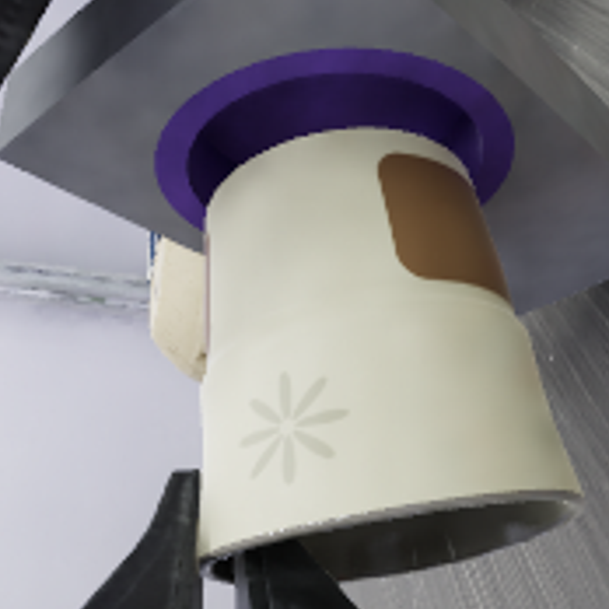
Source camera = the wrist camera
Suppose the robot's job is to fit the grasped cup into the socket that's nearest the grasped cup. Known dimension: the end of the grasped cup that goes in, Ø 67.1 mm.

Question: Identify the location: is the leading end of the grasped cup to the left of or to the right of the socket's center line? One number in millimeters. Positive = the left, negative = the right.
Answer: 0

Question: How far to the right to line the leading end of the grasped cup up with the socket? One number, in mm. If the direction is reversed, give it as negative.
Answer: 0

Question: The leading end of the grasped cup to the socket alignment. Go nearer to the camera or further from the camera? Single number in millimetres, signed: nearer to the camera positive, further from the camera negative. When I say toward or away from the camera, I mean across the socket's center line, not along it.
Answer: +6

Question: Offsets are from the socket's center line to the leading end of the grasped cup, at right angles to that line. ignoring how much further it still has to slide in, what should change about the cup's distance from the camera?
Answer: make it closer

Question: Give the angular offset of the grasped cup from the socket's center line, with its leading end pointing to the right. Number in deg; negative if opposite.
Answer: -4
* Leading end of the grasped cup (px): (340, 205)
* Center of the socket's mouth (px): (335, 170)
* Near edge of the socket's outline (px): (327, 73)
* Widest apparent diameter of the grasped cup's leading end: 259 px
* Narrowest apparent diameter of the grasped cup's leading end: 143 px
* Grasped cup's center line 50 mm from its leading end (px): (369, 399)
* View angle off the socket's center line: 55 degrees
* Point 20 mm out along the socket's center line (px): (341, 243)
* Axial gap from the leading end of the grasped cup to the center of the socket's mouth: 6 mm
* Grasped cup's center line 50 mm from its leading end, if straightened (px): (352, 402)
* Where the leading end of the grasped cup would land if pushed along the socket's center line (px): (338, 185)
